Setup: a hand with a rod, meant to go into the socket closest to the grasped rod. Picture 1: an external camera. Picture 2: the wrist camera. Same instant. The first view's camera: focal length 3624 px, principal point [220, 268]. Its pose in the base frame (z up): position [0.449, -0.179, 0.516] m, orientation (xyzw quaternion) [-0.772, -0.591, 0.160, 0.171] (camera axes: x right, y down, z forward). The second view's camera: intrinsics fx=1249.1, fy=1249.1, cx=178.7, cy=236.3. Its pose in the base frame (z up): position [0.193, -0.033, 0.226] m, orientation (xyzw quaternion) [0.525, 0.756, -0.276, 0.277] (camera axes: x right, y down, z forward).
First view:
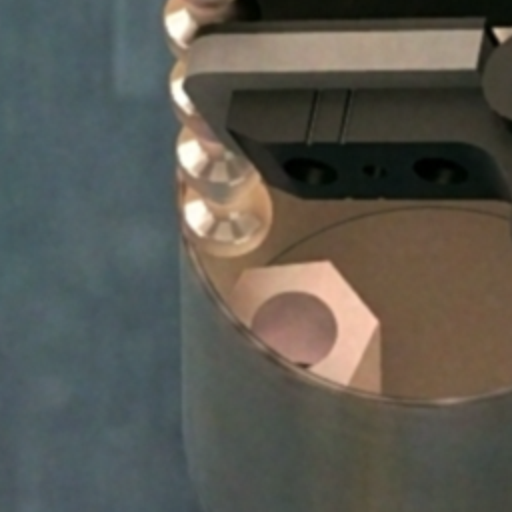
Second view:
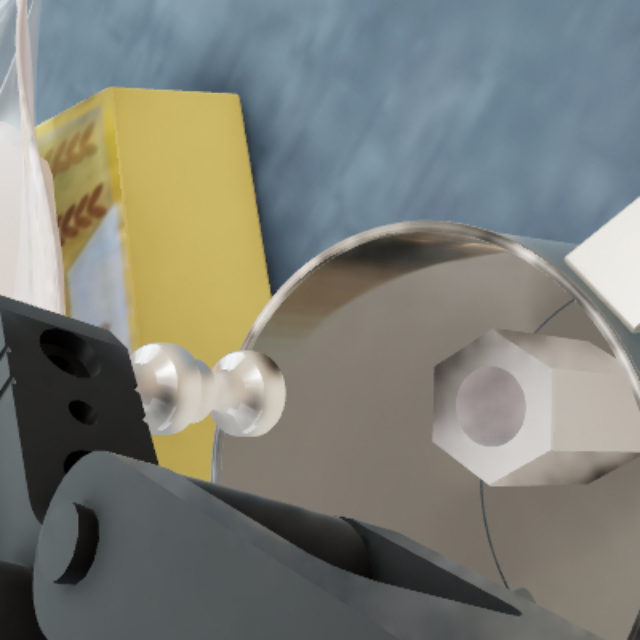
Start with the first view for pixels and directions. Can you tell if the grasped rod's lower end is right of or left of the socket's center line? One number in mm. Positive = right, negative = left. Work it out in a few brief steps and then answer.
Leading end at [227, 220], socket at [294, 330]
Gap along the axis ≈ 44.3 mm
Pushed straight in, it lands at [241, 365]
Its miss has a component of 55.1 px left
Scale that way ≈ 7.05 px/mm
Offset = 55.1 / 7.05 = 7.8 mm
So: -7.8

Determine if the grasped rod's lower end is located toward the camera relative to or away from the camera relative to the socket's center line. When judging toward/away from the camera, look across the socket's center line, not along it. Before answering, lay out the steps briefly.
The first view: leading end at [227, 220], socket at [294, 330]
The second view: leading end at [256, 394], socket at [490, 406]
Let g be the gap along the axis, d the offset away from the first view's camera, and s the offset to the right in the first view
s ≈ -7.8 mm
In the first view it looks 14.8 mm out along the axis: 0.44 g + 0.9 d + 0.02 s = 14.8
In the second view it looks 31.0 mm out along the axis: 0.52 g - 0.44 d - 0.73 s = 31.0
Solving: g = 44.4 mm, d = -5.1 mm
So: Toward
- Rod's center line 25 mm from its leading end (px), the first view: [220, 127]
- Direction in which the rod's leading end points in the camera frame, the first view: [0.04, 0.45, 0.89]
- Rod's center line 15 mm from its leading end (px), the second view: [178, 390]
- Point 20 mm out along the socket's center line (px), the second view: [416, 401]
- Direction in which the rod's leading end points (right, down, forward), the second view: [0.71, 0.12, 0.70]
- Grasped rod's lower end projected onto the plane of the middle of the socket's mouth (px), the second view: [439, 404]
